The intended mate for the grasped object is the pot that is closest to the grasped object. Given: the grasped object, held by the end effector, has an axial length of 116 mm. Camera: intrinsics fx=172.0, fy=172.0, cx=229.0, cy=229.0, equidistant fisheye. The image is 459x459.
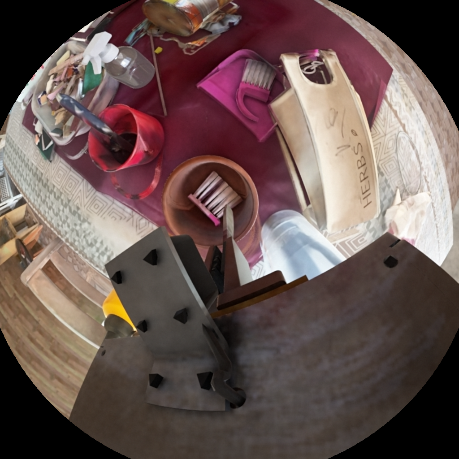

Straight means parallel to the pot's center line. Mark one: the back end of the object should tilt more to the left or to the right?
left
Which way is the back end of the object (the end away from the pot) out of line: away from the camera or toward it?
Away from the camera
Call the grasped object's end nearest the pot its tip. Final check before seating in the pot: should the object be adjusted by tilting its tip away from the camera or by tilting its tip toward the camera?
It should be adjusted by tilting its tip 2.8° away from the camera.
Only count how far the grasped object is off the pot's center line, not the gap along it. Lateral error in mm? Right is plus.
26 mm
